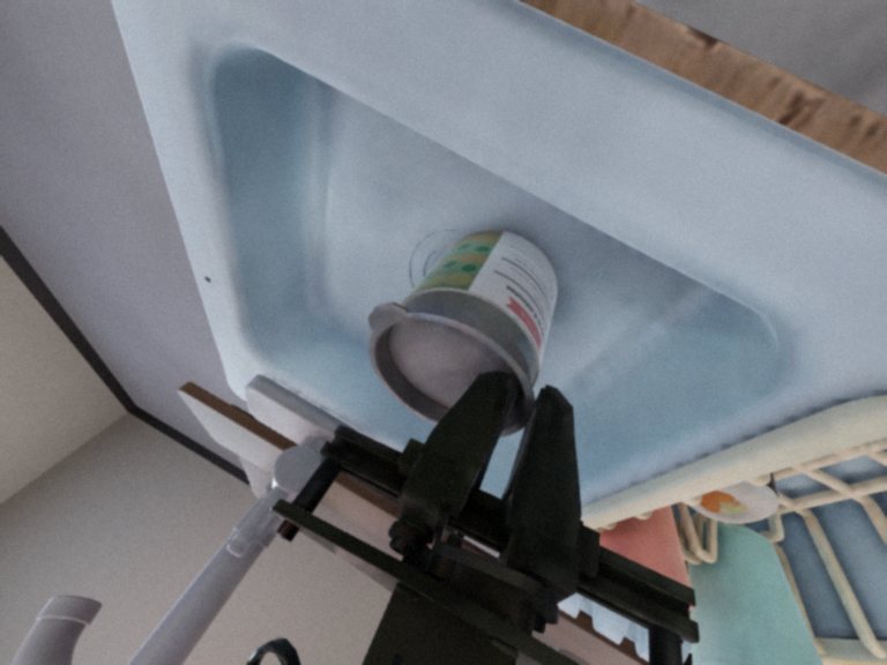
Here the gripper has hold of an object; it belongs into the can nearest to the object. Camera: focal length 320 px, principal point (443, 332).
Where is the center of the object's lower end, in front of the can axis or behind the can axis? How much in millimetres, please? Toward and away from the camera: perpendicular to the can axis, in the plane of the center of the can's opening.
behind, 0.8 mm
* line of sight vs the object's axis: 52.1°
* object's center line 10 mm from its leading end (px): (445, 383)
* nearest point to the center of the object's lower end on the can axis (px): (455, 363)
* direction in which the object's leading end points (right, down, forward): [0.39, -0.63, 0.67]
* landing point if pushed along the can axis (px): (459, 356)
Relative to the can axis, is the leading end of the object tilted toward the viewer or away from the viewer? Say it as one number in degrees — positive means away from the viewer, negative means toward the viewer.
-3.3
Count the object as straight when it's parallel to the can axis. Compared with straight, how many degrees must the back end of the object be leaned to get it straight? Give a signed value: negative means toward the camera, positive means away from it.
-3.3°
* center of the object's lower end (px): (455, 364)
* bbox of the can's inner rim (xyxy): [393, 290, 534, 406]
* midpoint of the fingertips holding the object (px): (523, 402)
